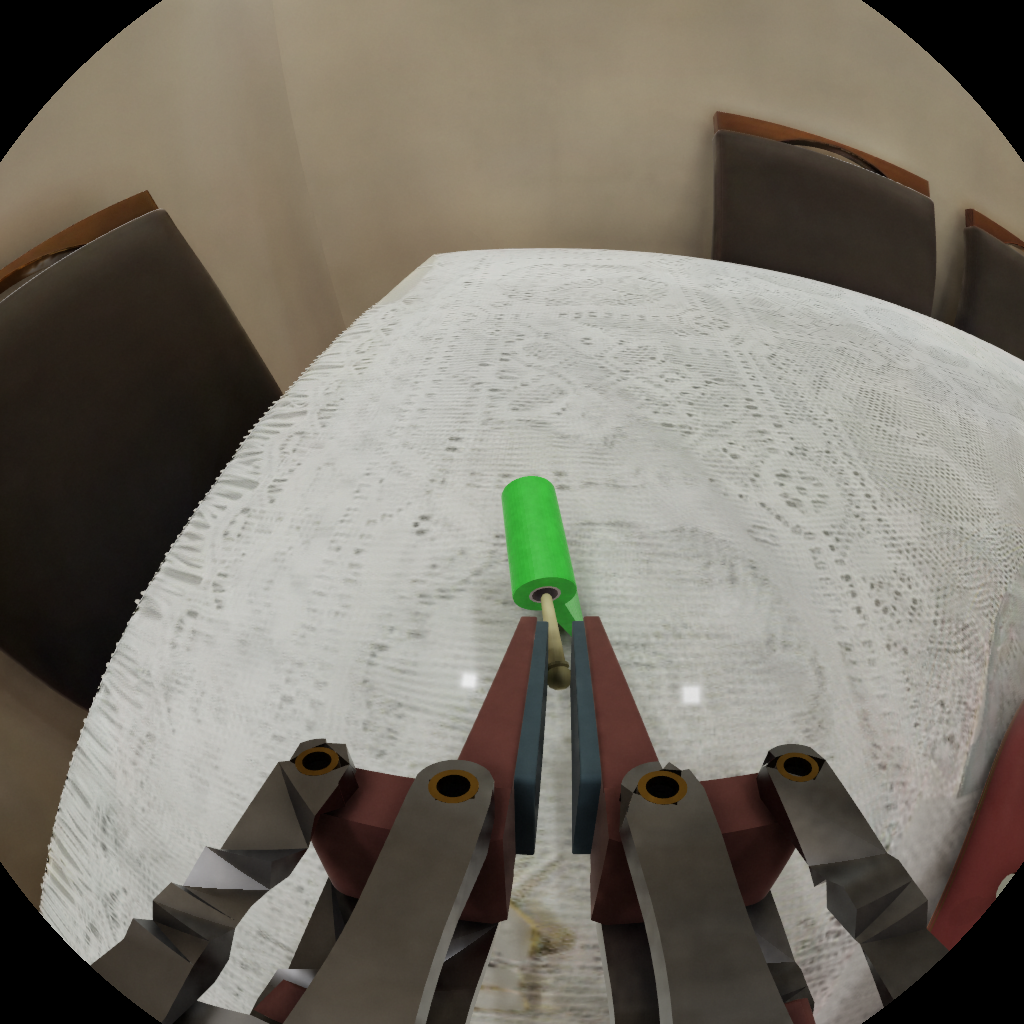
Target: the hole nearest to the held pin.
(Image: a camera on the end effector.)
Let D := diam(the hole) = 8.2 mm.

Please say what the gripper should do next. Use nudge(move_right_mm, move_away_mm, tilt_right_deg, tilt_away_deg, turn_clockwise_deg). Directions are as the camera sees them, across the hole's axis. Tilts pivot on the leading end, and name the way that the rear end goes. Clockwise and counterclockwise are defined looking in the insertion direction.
nudge(-0.2, 2.5, 0, 0, 0)
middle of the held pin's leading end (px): (545, 595)
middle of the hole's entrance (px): (545, 594)
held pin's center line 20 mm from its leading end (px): (555, 655)
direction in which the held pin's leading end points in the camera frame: [-0.10, -0.74, 0.67]
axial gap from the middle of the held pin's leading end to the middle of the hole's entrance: 2 mm
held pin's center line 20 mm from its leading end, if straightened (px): (555, 655)
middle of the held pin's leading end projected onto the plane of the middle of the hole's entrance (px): (545, 590)
